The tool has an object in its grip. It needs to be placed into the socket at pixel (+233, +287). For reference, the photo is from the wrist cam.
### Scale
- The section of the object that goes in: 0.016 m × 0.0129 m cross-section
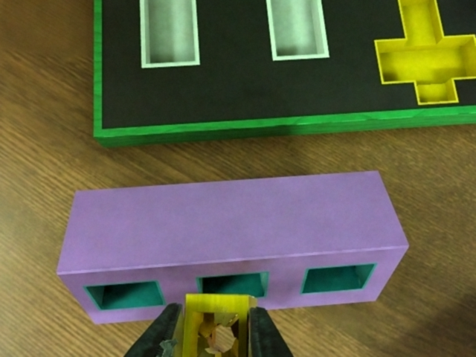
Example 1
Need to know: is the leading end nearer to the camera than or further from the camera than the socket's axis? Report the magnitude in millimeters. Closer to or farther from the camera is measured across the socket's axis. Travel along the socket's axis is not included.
Nearer, 14 mm
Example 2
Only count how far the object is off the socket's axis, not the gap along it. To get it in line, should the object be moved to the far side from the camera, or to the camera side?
To the far side from the camera, 14 mm.
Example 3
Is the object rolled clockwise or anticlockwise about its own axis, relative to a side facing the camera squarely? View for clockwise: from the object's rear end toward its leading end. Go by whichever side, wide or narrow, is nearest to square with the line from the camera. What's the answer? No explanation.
Anticlockwise
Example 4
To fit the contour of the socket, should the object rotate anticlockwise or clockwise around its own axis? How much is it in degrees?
Clockwise, 12°
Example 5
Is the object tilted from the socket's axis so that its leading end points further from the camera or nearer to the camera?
Nearer
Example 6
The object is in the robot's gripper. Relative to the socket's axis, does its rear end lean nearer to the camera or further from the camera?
Further
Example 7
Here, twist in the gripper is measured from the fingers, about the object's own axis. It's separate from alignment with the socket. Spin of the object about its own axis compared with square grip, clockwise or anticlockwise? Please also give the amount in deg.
Anticlockwise, 12°
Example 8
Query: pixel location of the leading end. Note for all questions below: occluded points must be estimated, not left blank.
(222, 295)
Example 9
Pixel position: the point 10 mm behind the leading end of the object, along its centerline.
(221, 337)
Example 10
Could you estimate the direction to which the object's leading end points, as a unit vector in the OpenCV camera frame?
[0.03, -0.94, 0.34]
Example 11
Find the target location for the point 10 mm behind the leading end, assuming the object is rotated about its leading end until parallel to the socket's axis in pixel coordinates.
(225, 334)
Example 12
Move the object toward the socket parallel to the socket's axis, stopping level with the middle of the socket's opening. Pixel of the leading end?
(221, 266)
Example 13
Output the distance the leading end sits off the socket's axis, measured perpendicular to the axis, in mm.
14 mm
